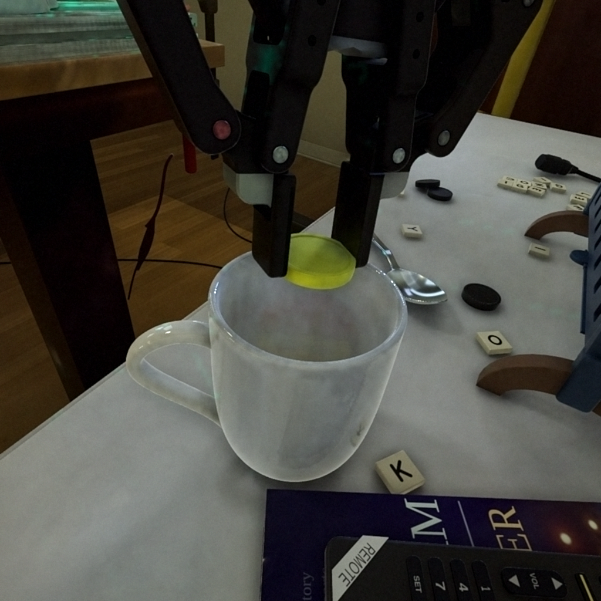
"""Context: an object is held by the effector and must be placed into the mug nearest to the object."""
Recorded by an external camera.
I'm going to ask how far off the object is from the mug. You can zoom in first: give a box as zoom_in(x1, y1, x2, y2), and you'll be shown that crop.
zoom_in(190, 170, 500, 480)
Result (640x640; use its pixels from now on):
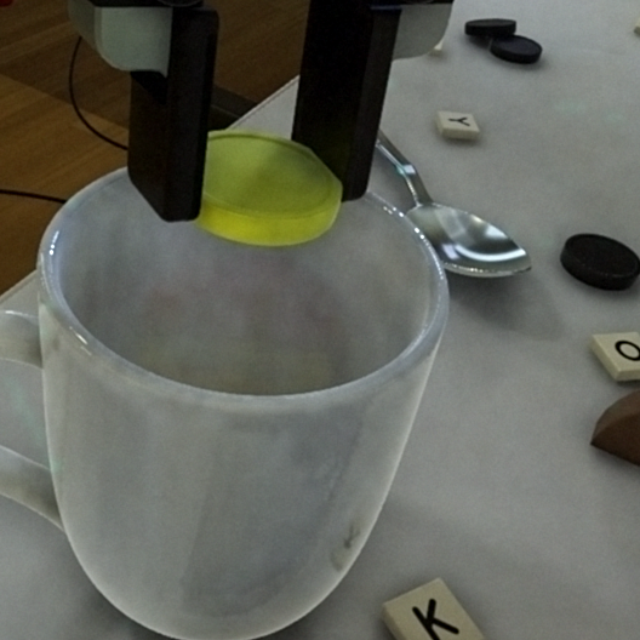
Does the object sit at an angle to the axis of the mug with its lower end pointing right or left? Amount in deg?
Left, 3°
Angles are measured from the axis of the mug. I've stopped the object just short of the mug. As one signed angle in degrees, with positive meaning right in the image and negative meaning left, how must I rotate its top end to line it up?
-3°
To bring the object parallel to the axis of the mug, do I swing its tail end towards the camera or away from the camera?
Towards
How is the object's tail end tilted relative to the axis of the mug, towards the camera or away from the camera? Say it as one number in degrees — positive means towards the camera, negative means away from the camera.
-2
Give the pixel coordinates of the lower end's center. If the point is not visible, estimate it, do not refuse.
[252, 196]
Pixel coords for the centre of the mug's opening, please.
[246, 255]
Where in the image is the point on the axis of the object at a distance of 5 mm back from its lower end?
[257, 174]
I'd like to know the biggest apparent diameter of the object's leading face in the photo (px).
171 px
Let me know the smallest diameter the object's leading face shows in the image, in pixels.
89 px
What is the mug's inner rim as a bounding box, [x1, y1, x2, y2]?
[55, 157, 432, 393]
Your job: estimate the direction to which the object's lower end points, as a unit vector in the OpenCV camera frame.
[-0.15, 0.79, 0.59]
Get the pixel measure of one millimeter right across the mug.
5.0
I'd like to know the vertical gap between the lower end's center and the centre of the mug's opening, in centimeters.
1.4 cm
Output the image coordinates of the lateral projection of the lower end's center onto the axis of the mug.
[253, 198]
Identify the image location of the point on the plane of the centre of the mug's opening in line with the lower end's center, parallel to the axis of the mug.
[244, 253]
